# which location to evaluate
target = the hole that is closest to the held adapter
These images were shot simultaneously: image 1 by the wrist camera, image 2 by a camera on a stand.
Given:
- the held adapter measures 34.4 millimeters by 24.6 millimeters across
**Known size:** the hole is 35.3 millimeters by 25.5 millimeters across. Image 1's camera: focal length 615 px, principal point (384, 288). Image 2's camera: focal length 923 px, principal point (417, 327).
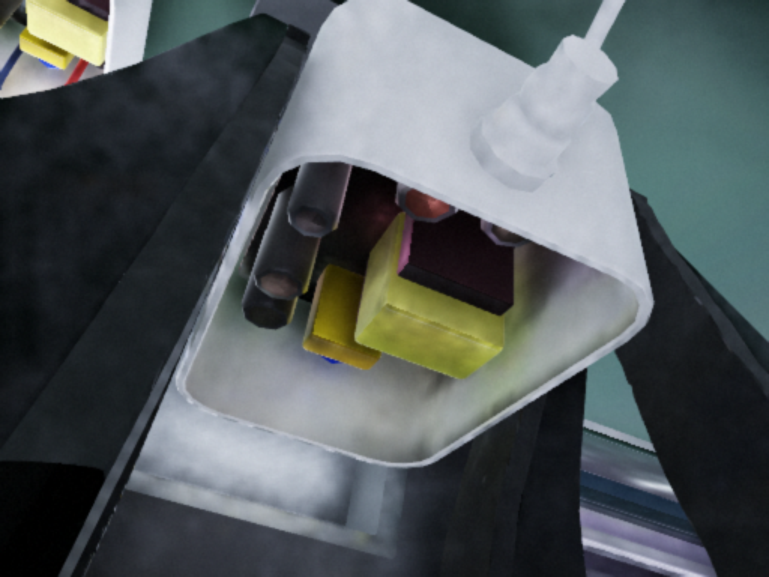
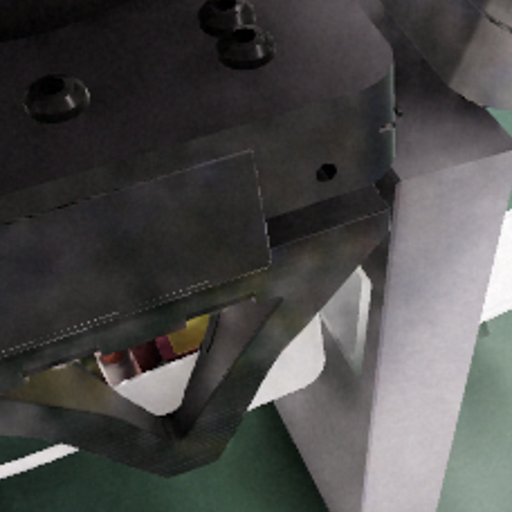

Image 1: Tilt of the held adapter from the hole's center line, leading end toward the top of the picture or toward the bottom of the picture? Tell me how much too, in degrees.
7 degrees down
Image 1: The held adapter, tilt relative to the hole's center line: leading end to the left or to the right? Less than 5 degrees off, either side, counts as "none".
none
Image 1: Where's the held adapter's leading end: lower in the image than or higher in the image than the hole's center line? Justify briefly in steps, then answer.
Leading end at (314, 362), hole at (279, 409)
Gap along the axis ≈ 3.0 mm
Pushed straight in, it lands at (308, 369)
Its miss has a component of 43.4 px toward the top of the picture
Scale that way ≈ 6.79 px/mm
Offset = 43.4 / 6.79 = 6.4 mm
Answer: Higher
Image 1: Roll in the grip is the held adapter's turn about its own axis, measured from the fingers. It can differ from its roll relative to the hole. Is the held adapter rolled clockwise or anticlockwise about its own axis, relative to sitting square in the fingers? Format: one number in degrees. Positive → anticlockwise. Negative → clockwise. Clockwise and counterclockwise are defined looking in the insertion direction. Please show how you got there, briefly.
Across its leading end, its midline runs from (217, 329) to (404, 393)
Square in the fingers, that would run from (217, 329) to (404, 393)
So it's rolled about 0°
Answer: 0
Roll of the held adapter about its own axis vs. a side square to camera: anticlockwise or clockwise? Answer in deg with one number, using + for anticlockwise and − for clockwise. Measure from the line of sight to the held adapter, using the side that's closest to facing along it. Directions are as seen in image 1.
22
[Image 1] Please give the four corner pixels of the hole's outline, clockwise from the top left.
(186, 288), (407, 365), (375, 535), (114, 464)
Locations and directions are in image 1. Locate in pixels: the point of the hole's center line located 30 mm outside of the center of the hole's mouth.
(348, 334)
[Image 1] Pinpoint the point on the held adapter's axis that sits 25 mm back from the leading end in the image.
(389, 268)
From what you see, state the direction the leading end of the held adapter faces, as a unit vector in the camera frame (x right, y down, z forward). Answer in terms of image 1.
[-0.42, 0.51, 0.75]
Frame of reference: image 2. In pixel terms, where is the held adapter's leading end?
(300, 283)
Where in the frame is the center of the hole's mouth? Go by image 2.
(320, 263)
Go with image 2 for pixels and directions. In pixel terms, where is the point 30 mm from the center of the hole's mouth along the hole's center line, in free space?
(171, 308)
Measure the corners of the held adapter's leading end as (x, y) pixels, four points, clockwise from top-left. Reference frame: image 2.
(266, 196), (321, 294), (333, 367), (283, 273)
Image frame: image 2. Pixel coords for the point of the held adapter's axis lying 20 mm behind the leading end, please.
(206, 319)
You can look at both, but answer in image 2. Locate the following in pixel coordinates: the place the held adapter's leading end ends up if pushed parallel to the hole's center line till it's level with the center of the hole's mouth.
(314, 278)
